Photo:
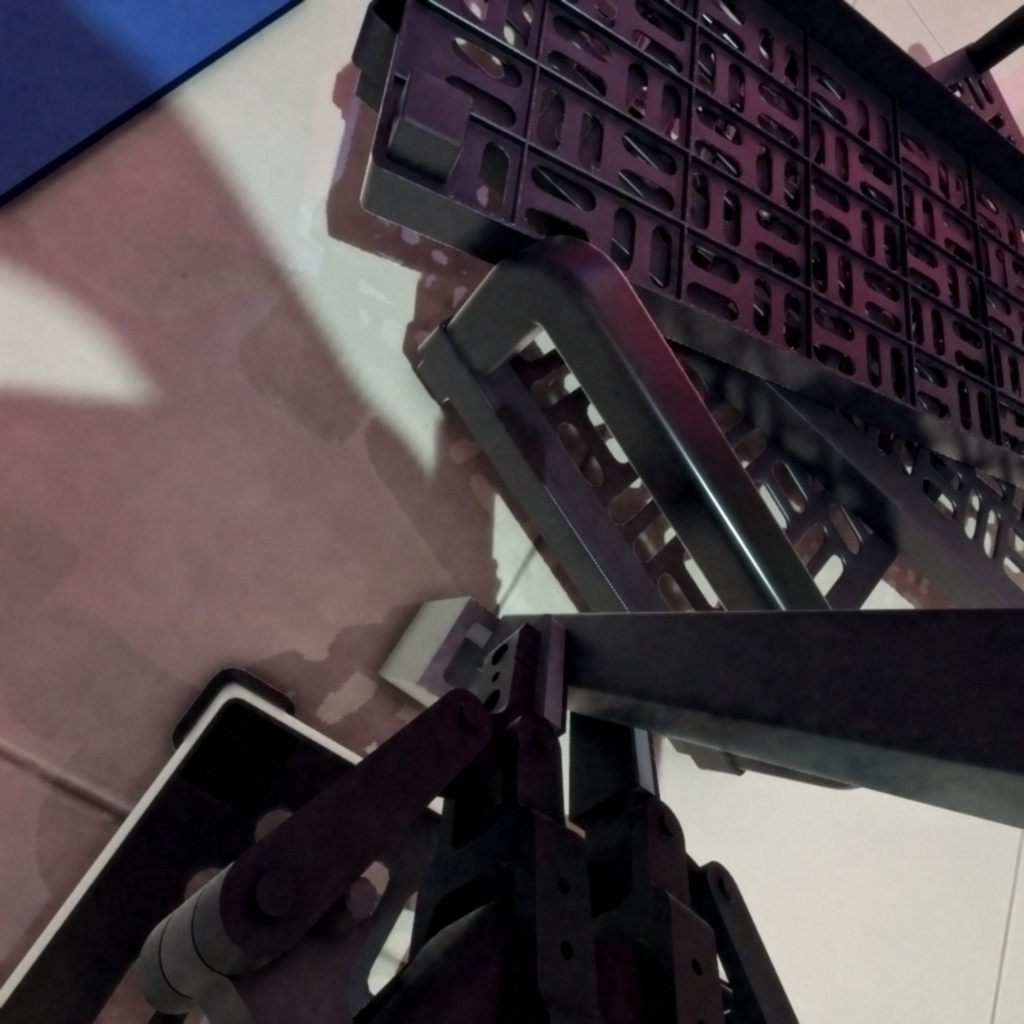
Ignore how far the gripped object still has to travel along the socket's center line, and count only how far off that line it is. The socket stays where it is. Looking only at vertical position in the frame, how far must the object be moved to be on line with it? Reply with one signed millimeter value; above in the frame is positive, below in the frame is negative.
-4.7 mm

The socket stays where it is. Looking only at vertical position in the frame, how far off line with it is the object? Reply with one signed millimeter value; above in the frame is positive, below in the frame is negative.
+4.7 mm

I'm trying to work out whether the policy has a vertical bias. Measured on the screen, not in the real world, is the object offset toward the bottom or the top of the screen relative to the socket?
Top

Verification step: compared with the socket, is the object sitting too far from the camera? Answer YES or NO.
YES

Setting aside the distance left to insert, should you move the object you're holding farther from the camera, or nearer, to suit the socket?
Nearer

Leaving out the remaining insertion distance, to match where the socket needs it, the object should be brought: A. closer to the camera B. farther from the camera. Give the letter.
A
